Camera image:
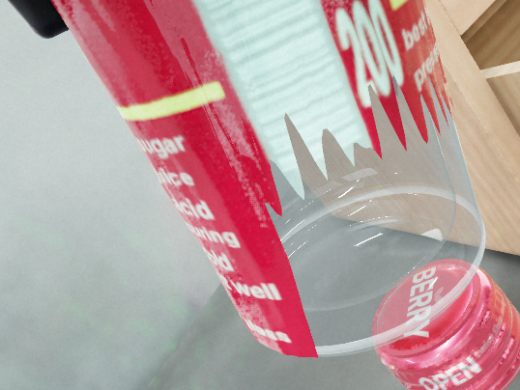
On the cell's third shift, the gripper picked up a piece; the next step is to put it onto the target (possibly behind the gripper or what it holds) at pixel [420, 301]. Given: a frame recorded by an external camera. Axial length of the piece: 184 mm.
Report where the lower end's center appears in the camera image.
(363,273)
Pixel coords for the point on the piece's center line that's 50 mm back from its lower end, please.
(267,47)
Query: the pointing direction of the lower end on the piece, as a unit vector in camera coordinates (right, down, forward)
[0.36, 0.77, 0.52]
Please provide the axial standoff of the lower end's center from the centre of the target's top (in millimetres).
7 mm
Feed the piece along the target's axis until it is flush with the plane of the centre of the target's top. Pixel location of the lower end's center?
(380,292)
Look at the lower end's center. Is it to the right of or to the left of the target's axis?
Left
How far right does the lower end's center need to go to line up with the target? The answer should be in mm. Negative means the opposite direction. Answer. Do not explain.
5
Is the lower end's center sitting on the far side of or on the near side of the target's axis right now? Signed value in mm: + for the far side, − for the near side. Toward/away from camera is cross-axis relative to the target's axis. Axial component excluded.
13
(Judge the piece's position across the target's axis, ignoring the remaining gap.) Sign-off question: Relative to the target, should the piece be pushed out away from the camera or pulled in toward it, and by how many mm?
In toward the camera, 13 mm
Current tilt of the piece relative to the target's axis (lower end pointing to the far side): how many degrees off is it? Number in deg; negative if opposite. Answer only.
8
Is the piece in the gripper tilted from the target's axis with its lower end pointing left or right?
Left
